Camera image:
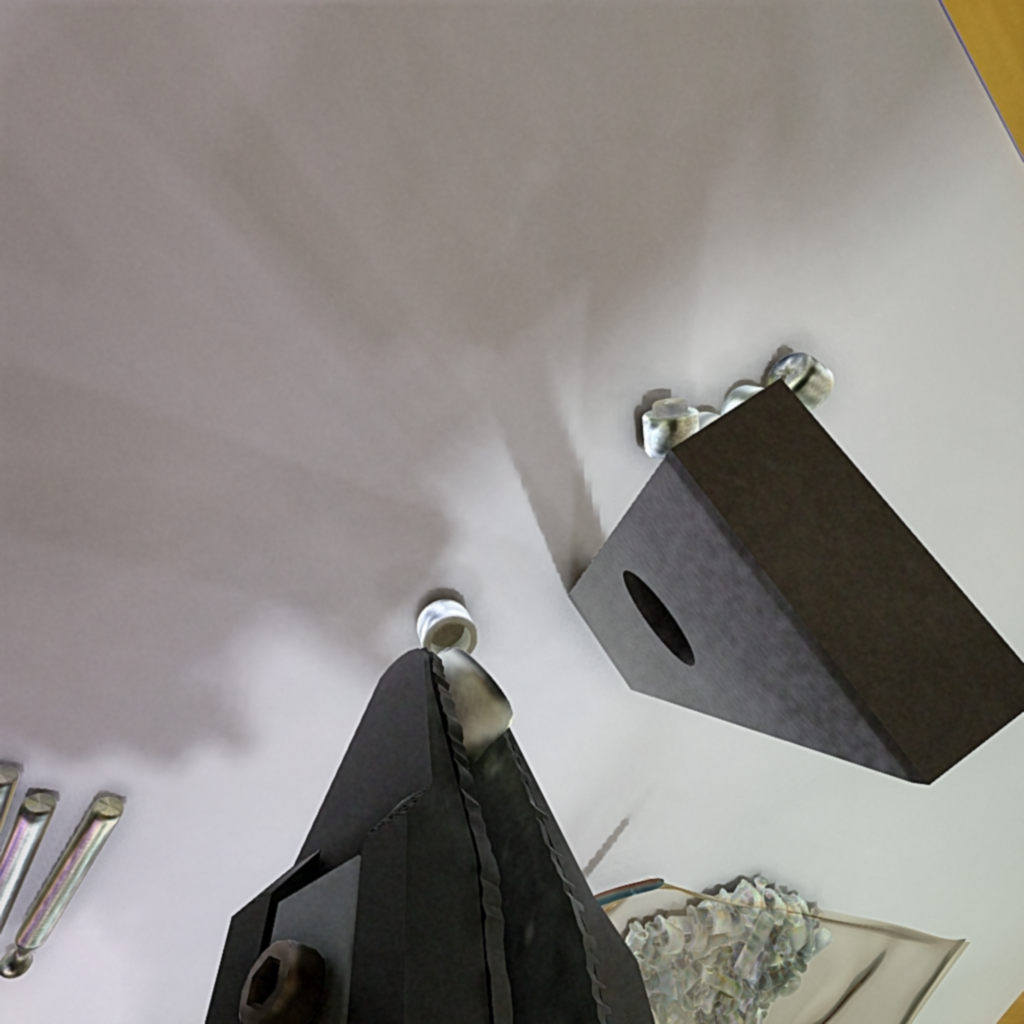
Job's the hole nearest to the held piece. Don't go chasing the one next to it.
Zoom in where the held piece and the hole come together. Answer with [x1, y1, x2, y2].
[420, 360, 840, 780]
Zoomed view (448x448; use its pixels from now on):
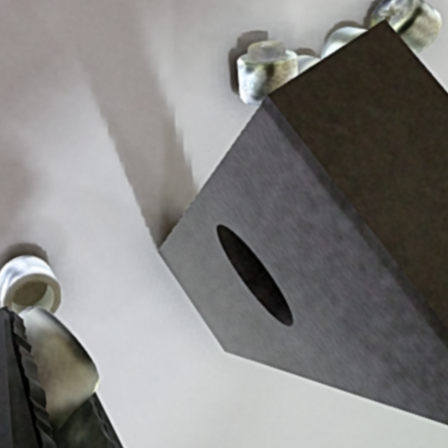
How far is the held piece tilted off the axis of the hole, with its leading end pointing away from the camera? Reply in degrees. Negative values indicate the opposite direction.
12.9
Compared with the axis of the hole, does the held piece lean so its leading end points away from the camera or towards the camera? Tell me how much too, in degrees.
Away, 12.9 degrees
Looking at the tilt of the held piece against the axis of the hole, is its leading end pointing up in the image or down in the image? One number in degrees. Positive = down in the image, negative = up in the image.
-9.1
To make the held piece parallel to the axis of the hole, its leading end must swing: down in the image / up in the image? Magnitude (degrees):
Down, 9.1 degrees
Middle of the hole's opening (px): (252, 274)
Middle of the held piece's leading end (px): (70, 339)
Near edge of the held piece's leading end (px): (74, 331)
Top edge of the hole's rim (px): (217, 225)
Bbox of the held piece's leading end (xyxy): [36, 299, 105, 380]
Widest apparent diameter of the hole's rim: 125 px
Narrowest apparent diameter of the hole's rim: 26 px
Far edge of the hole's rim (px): (241, 279)
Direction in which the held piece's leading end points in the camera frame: [0.73, -0.58, 0.36]
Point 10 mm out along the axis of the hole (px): (196, 313)
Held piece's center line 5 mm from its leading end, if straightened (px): (39, 360)
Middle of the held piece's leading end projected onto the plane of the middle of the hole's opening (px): (226, 234)
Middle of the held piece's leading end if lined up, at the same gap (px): (96, 381)
